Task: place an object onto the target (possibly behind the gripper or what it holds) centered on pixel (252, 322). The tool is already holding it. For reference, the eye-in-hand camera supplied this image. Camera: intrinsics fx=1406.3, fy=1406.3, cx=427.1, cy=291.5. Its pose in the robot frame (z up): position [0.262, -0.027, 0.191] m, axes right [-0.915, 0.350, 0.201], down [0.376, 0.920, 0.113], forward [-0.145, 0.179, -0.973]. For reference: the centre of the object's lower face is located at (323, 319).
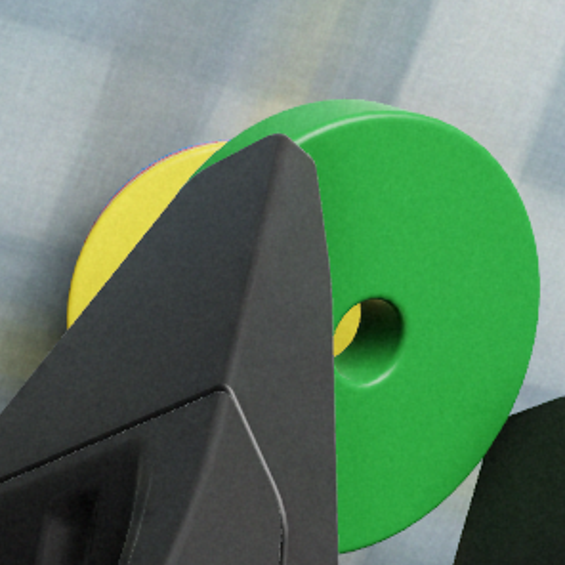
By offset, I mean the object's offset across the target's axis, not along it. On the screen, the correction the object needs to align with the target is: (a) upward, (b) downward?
(b) downward

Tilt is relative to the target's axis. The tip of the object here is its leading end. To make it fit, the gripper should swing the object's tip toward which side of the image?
Right

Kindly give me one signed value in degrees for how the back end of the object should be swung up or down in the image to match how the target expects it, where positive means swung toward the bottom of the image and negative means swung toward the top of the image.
-10°

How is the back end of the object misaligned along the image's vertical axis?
Tilted down

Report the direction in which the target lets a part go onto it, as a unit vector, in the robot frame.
[0.00, 0.00, -1.00]

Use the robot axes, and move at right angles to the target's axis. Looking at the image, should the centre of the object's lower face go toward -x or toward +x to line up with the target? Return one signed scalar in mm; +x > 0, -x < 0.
+5.7

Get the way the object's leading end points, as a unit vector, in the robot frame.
[0.36, -0.32, -0.88]

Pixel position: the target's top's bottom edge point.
(254, 500)

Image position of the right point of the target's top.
(430, 317)

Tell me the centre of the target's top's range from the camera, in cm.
16.9 cm

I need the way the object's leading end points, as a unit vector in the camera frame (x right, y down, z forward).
[-0.61, -0.26, 0.75]

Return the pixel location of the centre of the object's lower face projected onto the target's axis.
(279, 368)

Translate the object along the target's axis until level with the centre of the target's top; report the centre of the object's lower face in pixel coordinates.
(288, 283)
